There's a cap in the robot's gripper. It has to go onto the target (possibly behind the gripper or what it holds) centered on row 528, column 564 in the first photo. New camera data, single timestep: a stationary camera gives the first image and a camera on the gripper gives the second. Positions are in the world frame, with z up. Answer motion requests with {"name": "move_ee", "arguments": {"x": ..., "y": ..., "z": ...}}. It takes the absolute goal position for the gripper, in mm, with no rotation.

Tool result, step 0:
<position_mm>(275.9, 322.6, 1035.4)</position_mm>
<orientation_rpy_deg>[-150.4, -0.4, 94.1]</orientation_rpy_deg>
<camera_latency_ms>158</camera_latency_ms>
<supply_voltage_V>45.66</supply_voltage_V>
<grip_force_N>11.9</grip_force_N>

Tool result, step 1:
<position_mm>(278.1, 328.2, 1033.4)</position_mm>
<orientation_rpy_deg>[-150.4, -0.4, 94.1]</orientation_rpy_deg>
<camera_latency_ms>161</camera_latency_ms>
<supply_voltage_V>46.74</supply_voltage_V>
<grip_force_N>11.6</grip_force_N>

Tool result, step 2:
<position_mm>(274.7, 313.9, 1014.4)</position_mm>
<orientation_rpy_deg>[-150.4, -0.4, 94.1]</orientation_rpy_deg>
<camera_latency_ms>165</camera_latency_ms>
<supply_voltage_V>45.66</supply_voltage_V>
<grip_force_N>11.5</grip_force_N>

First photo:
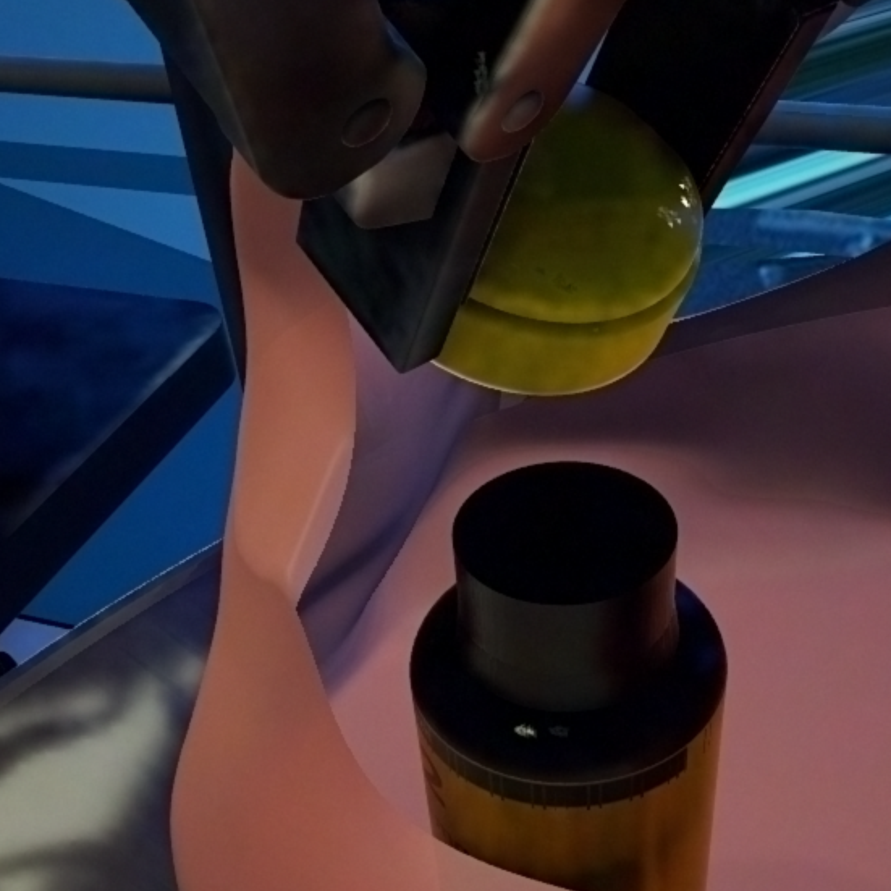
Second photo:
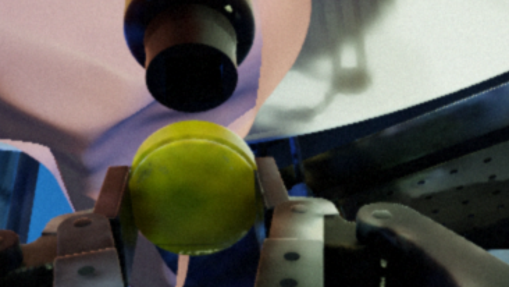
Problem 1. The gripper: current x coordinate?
274.7 mm
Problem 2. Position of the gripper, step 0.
(275.9, 322.6, 1035.4)
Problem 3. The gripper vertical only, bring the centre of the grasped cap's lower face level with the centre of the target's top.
{"name": "move_ee", "arguments": {"x": 274.7, "y": 313.9, "z": 977.4}}
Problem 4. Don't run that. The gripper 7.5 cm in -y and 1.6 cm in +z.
{"name": "move_ee", "arguments": {"x": 274.7, "y": 238.9, "z": 1030.4}}
